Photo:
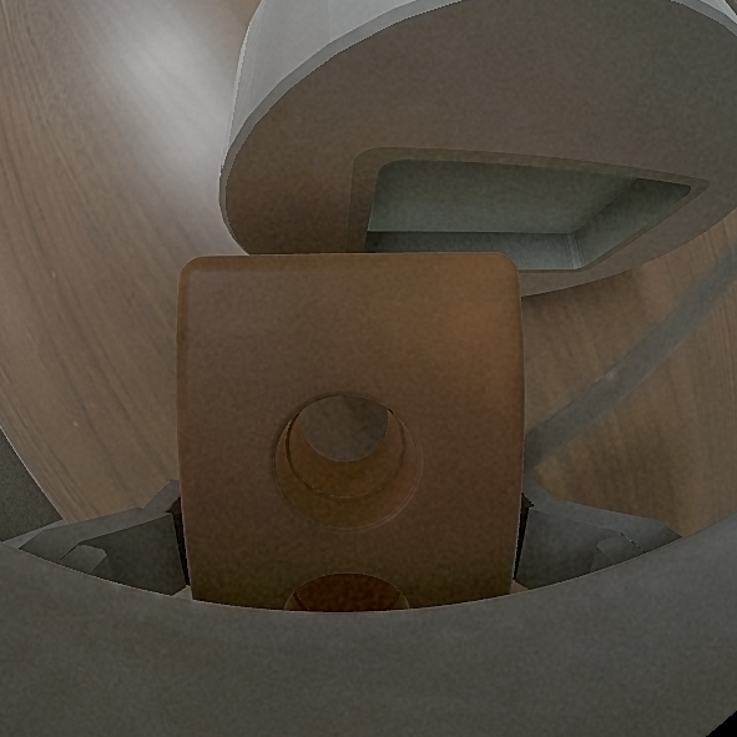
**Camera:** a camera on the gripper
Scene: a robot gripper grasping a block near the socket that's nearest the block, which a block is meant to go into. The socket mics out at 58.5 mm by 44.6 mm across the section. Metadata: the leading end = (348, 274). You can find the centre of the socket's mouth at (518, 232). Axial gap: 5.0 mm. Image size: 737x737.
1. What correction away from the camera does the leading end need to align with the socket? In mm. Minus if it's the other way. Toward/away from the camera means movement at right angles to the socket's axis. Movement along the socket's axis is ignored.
-0.1
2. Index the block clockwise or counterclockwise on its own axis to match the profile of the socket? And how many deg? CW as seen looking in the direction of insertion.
2 degrees clockwise
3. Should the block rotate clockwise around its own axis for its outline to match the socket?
yes
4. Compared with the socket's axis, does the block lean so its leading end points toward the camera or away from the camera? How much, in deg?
7 degrees toward
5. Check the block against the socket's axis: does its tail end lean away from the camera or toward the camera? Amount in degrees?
7 degrees away
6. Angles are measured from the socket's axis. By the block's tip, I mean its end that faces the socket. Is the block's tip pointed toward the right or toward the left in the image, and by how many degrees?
Toward the right, 2°
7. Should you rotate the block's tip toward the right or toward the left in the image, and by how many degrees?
Toward the left, 2°
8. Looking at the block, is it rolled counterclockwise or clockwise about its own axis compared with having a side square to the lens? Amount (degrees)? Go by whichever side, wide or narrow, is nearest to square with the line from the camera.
1 degree clockwise
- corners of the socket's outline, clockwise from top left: (380, 159), (697, 186), (580, 269), (359, 271)
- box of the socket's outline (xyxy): [359, 159, 697, 271]
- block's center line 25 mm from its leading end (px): (349, 405)
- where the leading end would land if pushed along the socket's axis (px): (347, 250)
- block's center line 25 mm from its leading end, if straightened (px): (351, 406)
